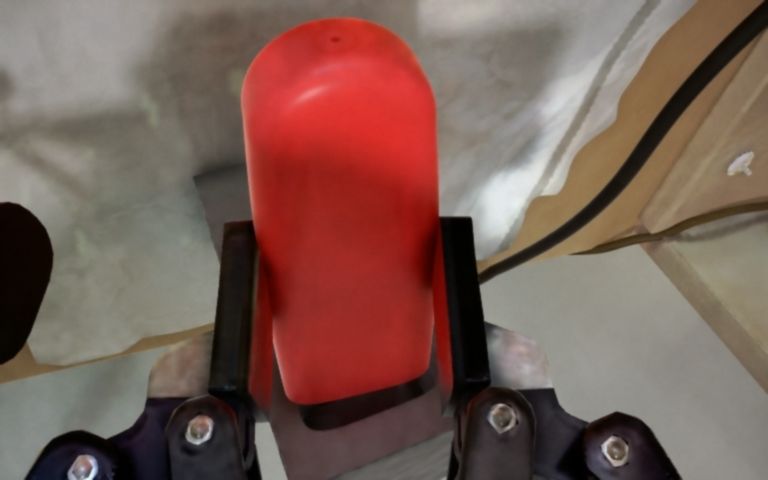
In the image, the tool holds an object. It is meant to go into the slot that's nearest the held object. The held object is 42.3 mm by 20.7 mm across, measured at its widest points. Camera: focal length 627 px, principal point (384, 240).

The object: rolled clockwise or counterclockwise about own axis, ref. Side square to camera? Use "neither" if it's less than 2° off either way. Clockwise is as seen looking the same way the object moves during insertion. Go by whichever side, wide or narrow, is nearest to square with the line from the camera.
counterclockwise
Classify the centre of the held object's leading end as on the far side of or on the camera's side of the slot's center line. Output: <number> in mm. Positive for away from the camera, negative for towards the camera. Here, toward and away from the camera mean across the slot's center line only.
3
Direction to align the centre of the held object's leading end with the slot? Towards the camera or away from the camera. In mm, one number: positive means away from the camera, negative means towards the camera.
-3
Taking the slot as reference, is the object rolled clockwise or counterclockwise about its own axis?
clockwise
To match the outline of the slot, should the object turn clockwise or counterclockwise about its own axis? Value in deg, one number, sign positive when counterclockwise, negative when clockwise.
8
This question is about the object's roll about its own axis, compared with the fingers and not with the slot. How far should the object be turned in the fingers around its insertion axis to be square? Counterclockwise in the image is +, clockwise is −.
-12°
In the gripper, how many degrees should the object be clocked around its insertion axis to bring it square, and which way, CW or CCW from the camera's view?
12° CW
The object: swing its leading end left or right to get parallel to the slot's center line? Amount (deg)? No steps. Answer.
1° left
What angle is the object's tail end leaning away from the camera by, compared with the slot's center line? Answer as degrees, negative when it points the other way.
1
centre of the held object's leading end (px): (354, 362)
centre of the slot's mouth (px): (366, 380)
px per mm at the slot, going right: 3.4
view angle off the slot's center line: 26°
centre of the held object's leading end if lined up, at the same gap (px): (366, 370)
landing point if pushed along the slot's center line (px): (355, 372)
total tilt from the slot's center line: 1°
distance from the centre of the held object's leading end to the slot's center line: 4 mm
